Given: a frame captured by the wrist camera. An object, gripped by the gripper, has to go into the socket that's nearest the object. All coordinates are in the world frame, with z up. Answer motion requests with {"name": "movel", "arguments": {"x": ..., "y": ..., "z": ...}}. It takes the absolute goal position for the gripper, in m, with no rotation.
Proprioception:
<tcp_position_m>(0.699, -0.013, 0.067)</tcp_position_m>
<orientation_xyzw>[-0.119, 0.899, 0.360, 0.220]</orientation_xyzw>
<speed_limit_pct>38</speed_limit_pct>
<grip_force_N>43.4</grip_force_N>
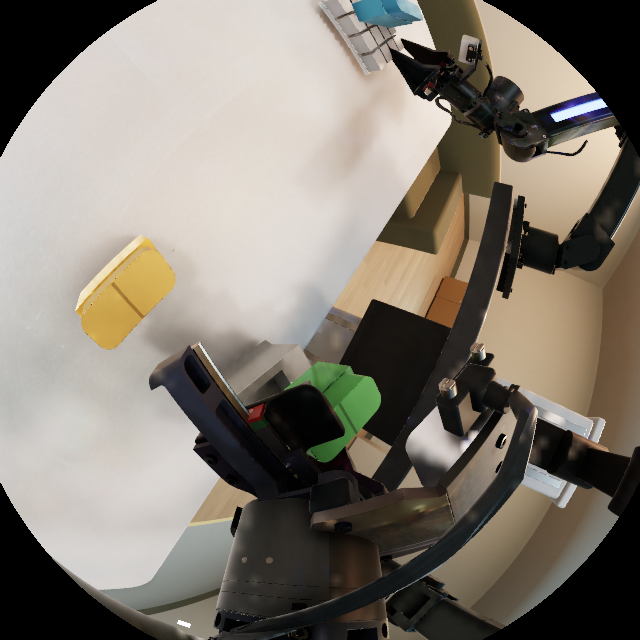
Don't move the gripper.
{"name": "movel", "arguments": {"x": 0.699, "y": -0.013, "z": 0.067}}
